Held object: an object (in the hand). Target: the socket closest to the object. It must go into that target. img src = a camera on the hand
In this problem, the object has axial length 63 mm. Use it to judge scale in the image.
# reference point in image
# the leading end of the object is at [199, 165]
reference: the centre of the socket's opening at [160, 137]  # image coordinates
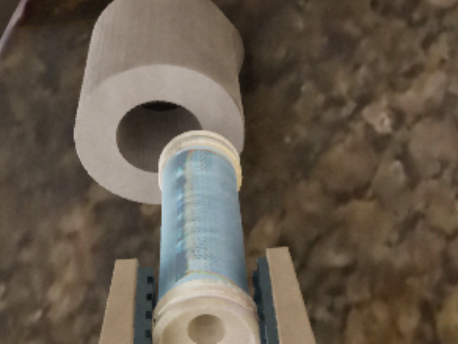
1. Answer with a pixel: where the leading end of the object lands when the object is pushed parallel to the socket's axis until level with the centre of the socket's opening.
[198, 136]
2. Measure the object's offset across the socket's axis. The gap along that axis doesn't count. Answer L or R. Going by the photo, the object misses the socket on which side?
R
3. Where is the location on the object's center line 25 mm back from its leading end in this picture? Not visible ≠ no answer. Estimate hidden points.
[202, 225]
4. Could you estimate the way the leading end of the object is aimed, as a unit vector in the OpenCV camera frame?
[-0.05, -0.30, 0.95]
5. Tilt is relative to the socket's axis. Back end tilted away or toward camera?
toward
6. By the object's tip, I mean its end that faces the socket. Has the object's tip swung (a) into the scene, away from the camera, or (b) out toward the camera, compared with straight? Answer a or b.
a
